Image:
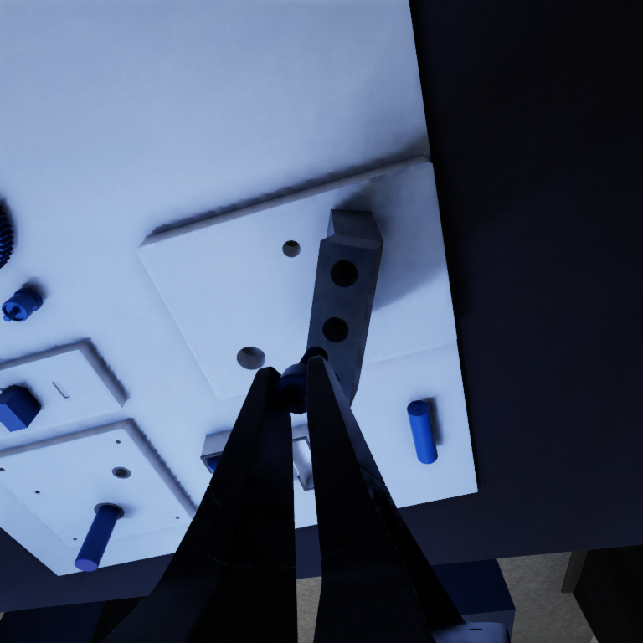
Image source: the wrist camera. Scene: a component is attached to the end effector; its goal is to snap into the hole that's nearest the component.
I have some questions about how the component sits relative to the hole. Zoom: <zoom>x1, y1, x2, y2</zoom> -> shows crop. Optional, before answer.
<zoom>270, 300, 370, 400</zoom>
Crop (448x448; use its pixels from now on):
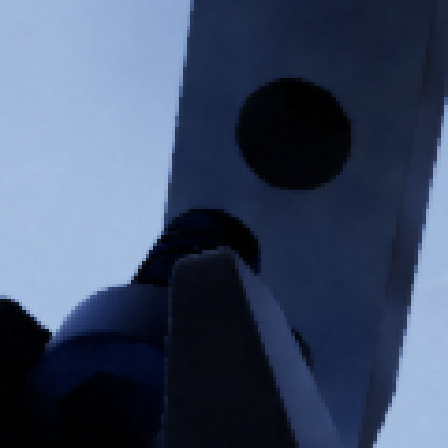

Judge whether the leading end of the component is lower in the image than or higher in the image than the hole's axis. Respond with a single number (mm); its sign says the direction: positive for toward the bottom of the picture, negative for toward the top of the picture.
3.6

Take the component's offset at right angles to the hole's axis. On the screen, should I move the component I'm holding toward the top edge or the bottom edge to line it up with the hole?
top

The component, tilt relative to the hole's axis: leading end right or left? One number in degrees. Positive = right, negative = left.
-2.5

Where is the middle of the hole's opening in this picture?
(293, 135)

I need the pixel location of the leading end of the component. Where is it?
(210, 254)

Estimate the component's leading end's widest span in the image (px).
105

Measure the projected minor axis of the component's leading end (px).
94

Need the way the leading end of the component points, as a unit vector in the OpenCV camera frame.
[0.20, -0.30, 0.93]

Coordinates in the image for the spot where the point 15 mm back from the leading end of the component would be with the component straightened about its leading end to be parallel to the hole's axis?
(155, 332)

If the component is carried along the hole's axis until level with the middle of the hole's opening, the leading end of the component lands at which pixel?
(267, 173)
